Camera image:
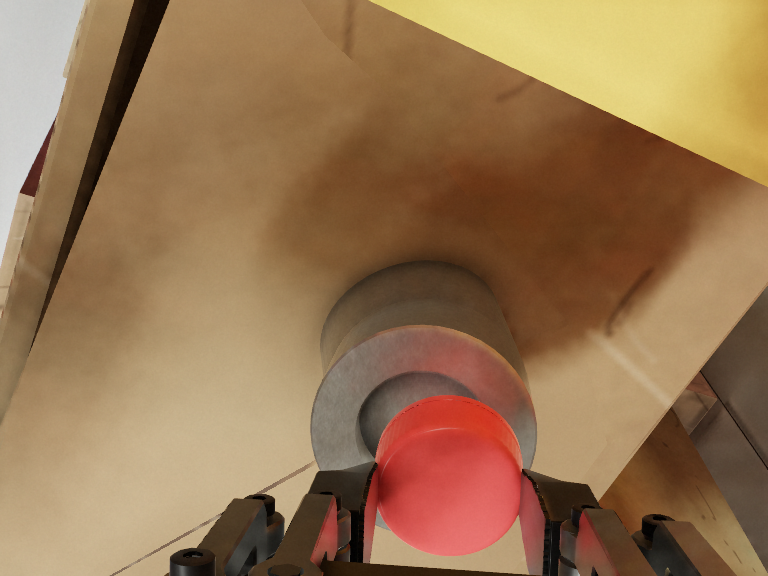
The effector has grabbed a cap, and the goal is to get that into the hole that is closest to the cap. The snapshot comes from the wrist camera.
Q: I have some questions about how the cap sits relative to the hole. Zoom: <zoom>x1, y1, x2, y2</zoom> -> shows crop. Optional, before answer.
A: <zoom>220, 236, 560, 576</zoom>
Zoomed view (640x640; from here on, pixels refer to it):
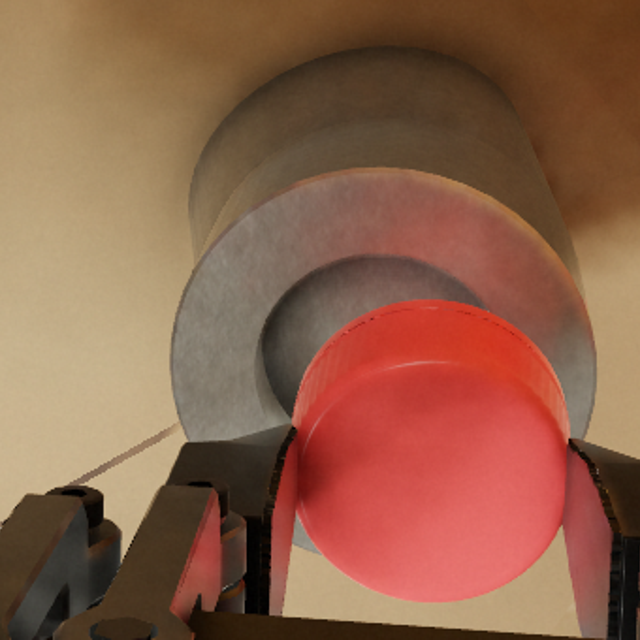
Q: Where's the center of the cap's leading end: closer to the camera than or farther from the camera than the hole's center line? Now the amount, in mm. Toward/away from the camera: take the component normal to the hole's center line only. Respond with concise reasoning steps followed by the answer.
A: Leading end at (430, 424), hole at (380, 373)
Gap along the axis ≈ 29.6 mm
Pushed straight in, it lands at (433, 346)
Its miss has a component of 32.4 px closer to the camera
Scale that way ≈ 5.67 px/mm
Offset = 32.4 / 5.67 = 5.7 mm
Final answer: 5.7 mm closer
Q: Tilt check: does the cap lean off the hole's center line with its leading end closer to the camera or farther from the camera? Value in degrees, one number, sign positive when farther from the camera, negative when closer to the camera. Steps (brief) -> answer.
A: If it were straight, the cap would be seen about 25° from end-on
It's seen about 28° from end-on
Its tail end leans 28 - 25 = 3° farther from the camera, so its leading end points closer to the camera
Final answer: -3
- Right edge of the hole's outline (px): (508, 385)
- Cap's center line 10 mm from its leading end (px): (429, 457)
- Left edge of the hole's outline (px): (254, 362)
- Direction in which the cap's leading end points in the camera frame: [0.08, -0.28, 0.96]
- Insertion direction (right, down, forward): [0.09, -0.24, 0.97]
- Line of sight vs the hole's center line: 23 degrees
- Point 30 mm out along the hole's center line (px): (371, 455)
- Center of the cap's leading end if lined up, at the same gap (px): (371, 454)
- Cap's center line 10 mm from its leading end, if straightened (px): (428, 454)
